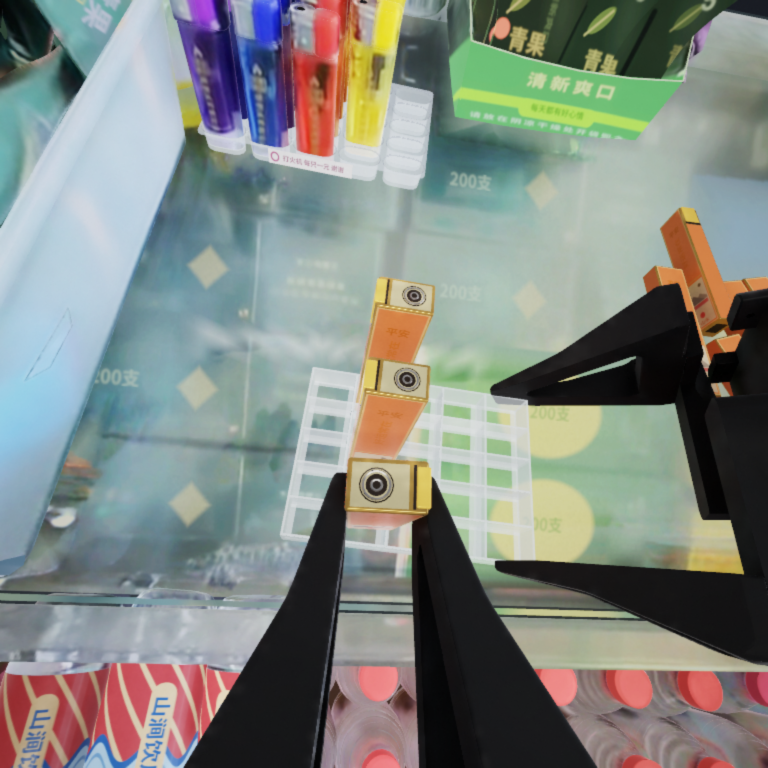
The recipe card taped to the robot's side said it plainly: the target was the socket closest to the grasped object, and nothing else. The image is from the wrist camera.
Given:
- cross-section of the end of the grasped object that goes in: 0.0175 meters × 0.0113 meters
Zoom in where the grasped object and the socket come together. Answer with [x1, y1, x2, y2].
[310, 440, 440, 570]
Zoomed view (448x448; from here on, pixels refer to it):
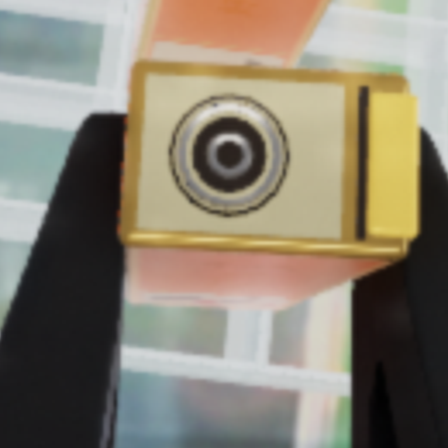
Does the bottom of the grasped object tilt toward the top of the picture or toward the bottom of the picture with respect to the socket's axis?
Up
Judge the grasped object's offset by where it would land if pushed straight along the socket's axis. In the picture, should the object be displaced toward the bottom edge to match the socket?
Yes
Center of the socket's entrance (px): (179, 289)
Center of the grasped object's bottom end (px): (207, 253)
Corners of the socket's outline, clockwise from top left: (104, 218), (268, 239), (256, 362), (86, 341)
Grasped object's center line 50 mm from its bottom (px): (236, 208)
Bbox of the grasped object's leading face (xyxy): [124, 197, 288, 311]
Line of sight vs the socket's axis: 10 degrees
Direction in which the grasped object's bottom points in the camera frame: [-0.07, 0.35, 0.94]
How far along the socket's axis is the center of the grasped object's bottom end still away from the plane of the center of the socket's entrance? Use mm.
Unclear when looking along the axis: about 0 to 16 mm. A side view would help.
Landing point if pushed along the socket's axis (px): (206, 256)
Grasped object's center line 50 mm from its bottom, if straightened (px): (276, 150)
